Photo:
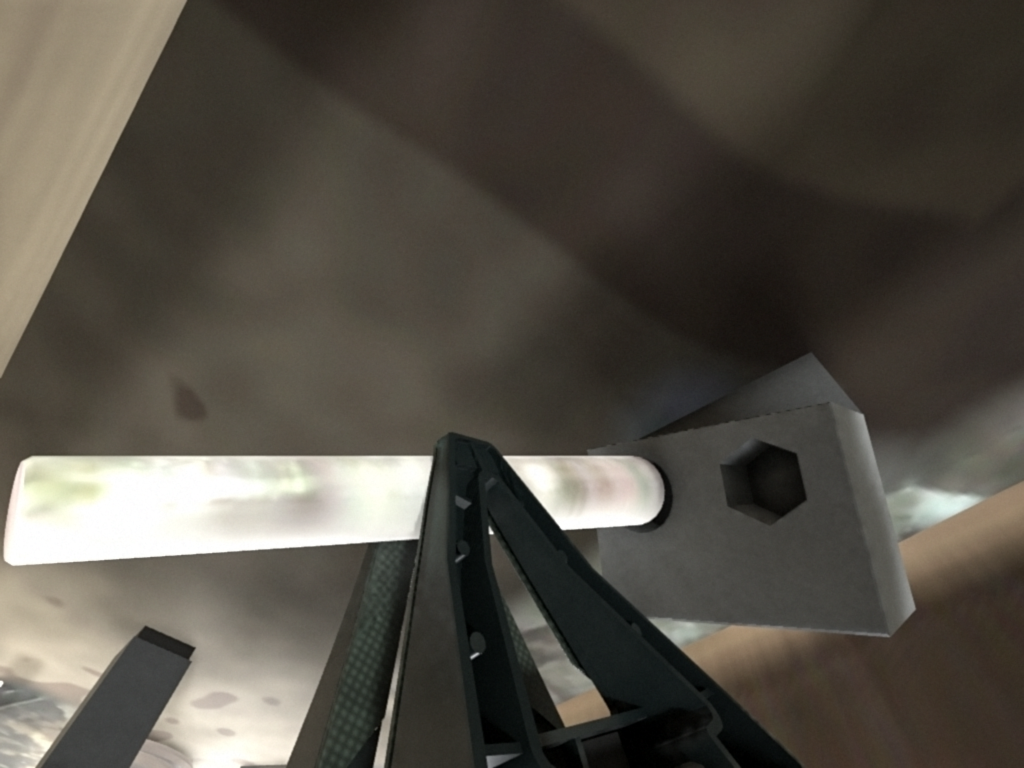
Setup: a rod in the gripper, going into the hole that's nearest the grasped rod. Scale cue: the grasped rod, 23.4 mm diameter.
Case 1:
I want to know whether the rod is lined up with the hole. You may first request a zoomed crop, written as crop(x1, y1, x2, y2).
crop(510, 380, 760, 630)
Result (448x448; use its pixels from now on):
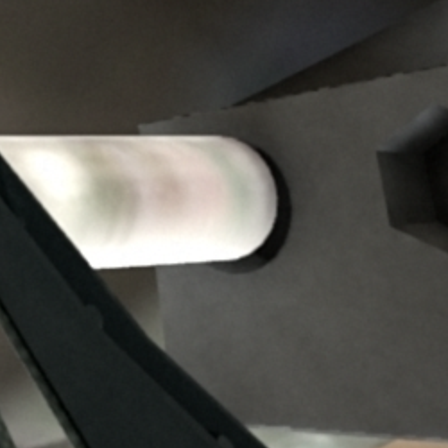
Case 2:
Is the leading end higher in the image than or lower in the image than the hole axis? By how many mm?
Higher, 1.6 mm
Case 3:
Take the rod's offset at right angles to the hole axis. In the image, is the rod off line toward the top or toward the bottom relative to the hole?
Toward the top
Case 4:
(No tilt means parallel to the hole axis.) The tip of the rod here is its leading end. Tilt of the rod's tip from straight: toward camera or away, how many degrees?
Away, 4°
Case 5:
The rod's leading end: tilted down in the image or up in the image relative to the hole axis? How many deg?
0°
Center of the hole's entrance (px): (230, 205)
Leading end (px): (221, 197)
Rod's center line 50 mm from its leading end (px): (67, 201)
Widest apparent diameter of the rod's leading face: 123 px
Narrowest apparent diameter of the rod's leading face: 108 px
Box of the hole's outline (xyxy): [174, 137, 292, 274]
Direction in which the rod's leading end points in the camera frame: [0.66, 0.14, 0.74]
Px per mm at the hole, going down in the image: 5.2
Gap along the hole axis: 2.5 mm
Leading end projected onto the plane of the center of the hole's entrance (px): (228, 197)
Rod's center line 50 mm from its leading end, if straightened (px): (51, 200)
